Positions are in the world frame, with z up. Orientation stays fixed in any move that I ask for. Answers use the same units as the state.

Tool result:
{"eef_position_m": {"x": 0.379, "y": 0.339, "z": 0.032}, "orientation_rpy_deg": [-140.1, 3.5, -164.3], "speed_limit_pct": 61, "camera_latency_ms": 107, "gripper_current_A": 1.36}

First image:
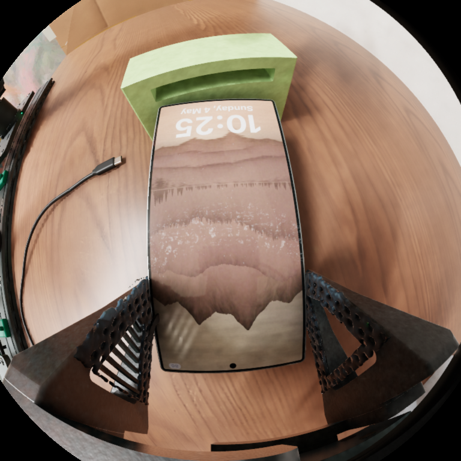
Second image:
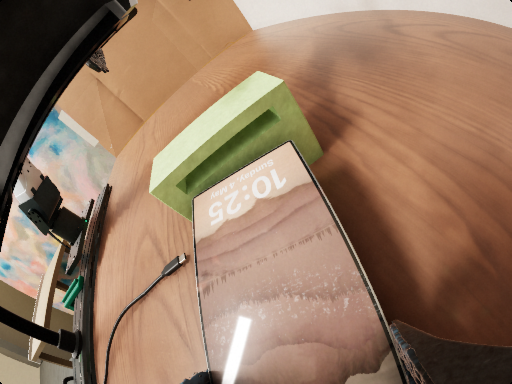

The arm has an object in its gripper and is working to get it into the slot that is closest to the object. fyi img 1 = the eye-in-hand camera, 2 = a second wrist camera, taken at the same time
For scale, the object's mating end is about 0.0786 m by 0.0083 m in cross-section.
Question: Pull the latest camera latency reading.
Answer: 107 ms
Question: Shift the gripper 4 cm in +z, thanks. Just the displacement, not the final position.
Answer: {"x": 0.000, "y": 0.000, "z": 0.040}
